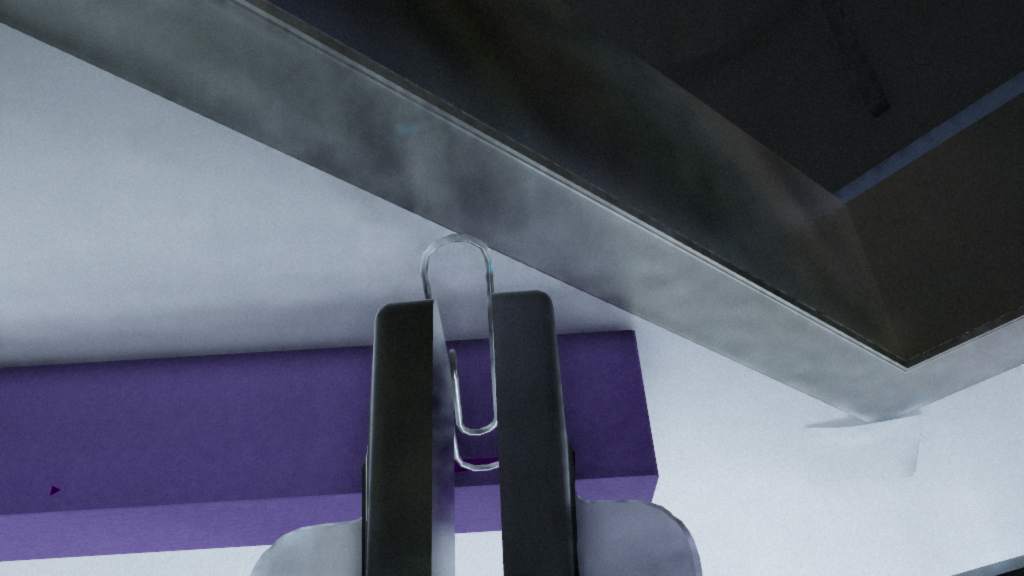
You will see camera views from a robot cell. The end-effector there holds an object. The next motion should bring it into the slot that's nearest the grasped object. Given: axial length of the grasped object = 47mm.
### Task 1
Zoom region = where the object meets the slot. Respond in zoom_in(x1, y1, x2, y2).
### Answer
zoom_in(360, 270, 590, 500)
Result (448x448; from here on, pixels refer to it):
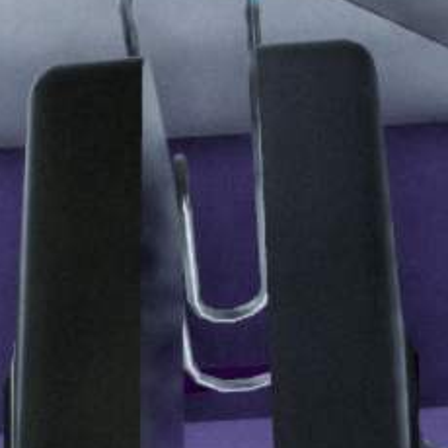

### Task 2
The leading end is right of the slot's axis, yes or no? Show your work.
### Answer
Leading end at (249, 388), slot at (221, 379)
Gap along the axis ≈ 1.0 mm
Pushed straight in, it lands at (249, 393)
Its miss has a component of 26.3 px right
Scale that way ≈ 12.49 px/mm
Offset = 26.3 / 12.49 = 2.1 mm
Answer: Yes

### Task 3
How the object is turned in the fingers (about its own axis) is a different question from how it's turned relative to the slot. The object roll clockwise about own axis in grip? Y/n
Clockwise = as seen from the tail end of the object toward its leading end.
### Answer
No

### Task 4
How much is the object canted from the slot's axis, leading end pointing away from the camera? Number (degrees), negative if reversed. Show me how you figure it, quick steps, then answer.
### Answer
If it were straight, the object would be seen about 24° from end-on
It's seen about 35° from end-on
Its tail end leans 35 - 24 = 11° away from the camera, so its leading end points towards the camera
Answer: -11

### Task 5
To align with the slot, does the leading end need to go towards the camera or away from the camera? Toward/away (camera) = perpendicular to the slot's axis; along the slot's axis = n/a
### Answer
Away

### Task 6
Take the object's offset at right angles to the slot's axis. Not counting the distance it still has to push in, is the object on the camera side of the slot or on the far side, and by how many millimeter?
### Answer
On the camera side, 1.6 mm.

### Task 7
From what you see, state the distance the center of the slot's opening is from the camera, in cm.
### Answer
13.2 cm

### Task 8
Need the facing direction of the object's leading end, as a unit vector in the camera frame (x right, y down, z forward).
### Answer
[0.04, 0.73, 0.68]

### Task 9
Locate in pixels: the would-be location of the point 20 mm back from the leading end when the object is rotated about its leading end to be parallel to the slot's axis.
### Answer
(233, 272)
